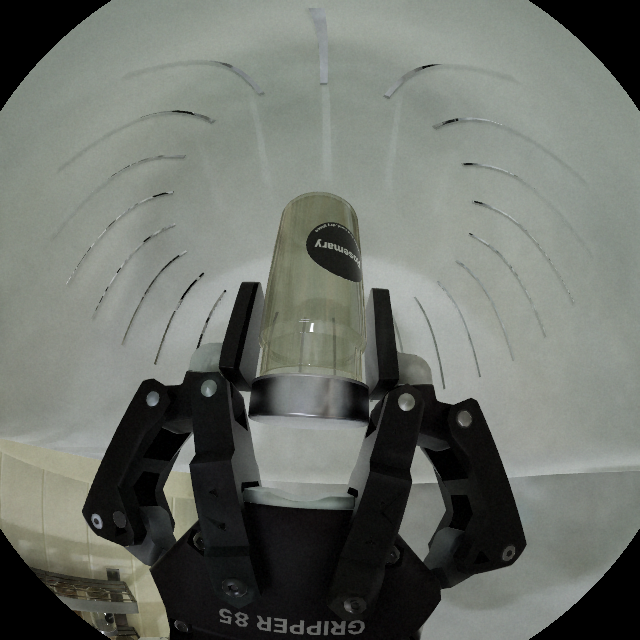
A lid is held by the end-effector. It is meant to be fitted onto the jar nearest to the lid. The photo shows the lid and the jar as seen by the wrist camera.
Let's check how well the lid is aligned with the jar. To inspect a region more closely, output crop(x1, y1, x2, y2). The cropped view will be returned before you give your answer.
crop(210, 300, 410, 500)
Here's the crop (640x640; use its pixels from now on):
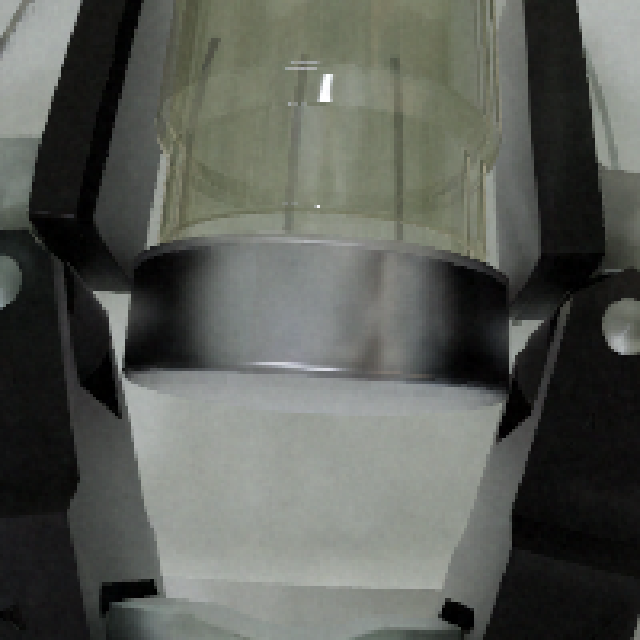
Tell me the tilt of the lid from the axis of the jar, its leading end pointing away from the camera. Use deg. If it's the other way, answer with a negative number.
-0.5
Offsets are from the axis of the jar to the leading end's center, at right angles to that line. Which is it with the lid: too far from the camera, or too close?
Too far from the camera, 2 mm.
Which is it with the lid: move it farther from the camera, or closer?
Move it closer to the camera, 2 mm.
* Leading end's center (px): (321, 285)
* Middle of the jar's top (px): (322, 262)
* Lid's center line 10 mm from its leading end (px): (316, 368)
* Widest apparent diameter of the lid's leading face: 379 px
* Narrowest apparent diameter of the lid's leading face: 90 px
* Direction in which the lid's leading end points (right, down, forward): [0.04, -0.88, 0.48]
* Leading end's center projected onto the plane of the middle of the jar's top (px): (322, 267)
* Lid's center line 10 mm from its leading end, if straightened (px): (316, 368)
